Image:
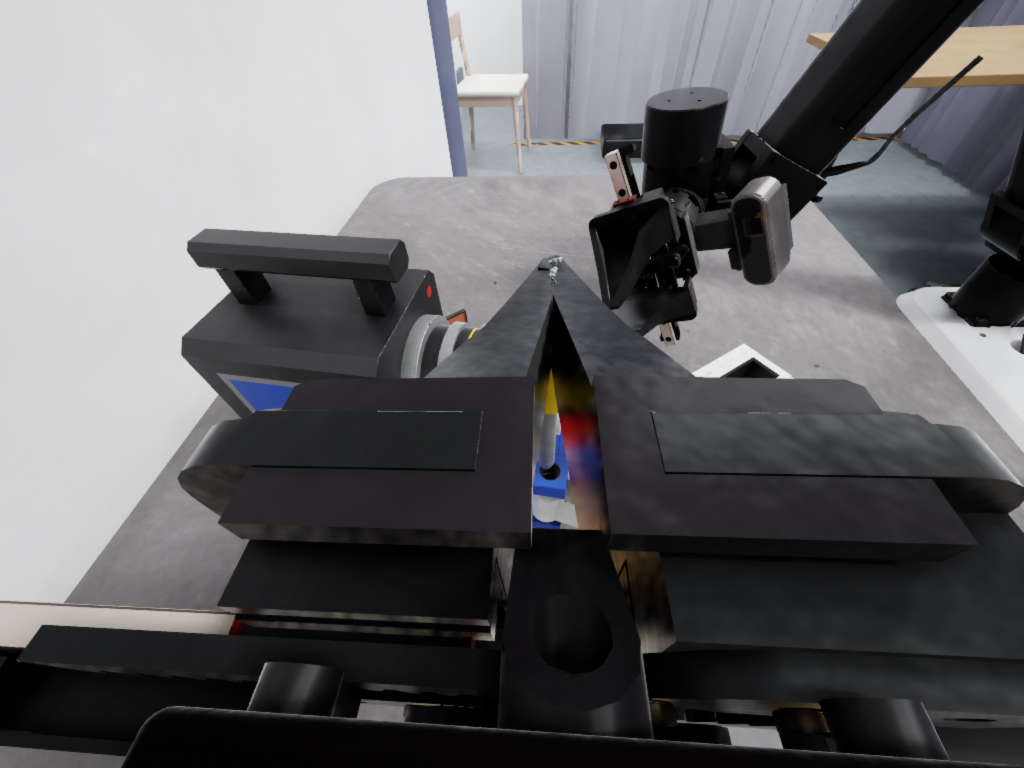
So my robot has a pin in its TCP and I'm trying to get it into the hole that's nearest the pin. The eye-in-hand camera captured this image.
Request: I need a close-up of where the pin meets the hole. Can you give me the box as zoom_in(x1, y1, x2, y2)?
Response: zoom_in(510, 400, 610, 500)
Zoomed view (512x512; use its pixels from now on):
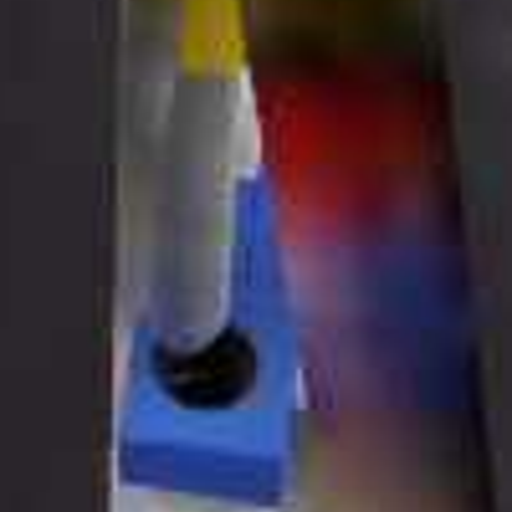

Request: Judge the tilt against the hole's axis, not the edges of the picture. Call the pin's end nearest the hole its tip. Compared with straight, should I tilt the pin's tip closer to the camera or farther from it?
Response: Closer to the camera.

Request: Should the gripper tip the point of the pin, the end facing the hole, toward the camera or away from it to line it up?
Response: Toward the camera
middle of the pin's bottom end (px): [184, 335]
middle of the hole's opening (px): [204, 363]
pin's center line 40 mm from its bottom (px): [189, 77]
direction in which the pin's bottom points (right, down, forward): [0.06, 0.61, 0.79]
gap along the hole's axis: 5.3 mm
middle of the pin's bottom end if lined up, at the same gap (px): [206, 333]
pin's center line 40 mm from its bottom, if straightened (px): [196, 51]
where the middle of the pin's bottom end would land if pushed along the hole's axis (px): [183, 365]
